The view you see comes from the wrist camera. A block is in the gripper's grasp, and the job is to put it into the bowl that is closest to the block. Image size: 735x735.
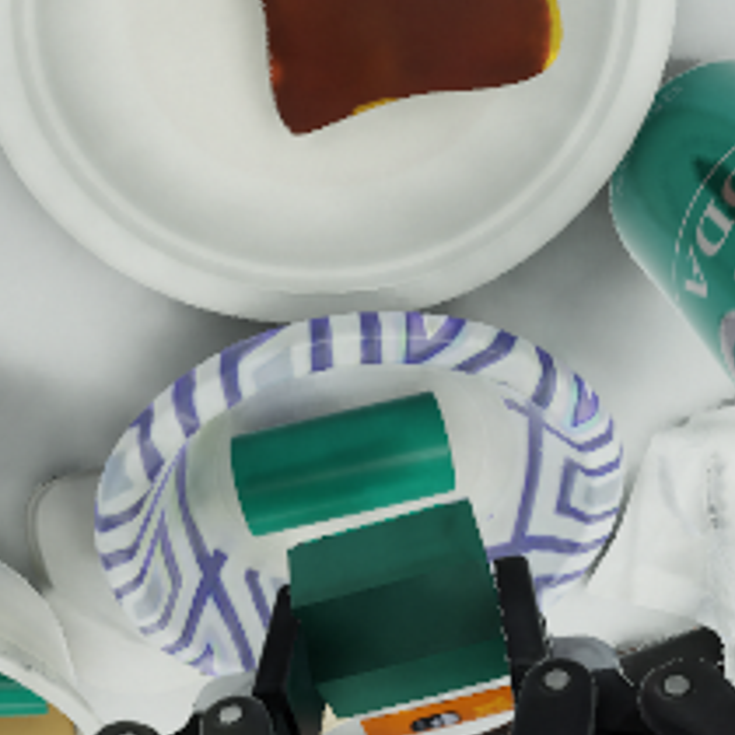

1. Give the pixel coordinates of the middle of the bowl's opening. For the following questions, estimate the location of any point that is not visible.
(371, 551)

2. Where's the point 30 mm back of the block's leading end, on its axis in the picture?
(411, 645)

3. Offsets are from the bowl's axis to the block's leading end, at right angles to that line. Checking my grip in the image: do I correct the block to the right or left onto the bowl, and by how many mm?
Left, 5.5 mm

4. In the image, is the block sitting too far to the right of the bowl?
Yes

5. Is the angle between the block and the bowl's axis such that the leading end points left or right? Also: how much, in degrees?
Right, 1 deg

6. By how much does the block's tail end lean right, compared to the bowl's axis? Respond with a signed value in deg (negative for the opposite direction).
-1

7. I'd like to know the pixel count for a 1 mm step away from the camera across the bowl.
2.3

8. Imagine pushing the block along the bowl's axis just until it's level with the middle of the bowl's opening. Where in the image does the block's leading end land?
(377, 476)

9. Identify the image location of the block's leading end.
(391, 541)

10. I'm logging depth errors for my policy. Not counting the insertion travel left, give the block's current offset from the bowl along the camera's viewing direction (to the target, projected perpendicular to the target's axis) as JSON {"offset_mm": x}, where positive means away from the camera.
{"offset_mm": -28.5}

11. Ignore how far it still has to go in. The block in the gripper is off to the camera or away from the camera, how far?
To the camera, 28.5 mm.
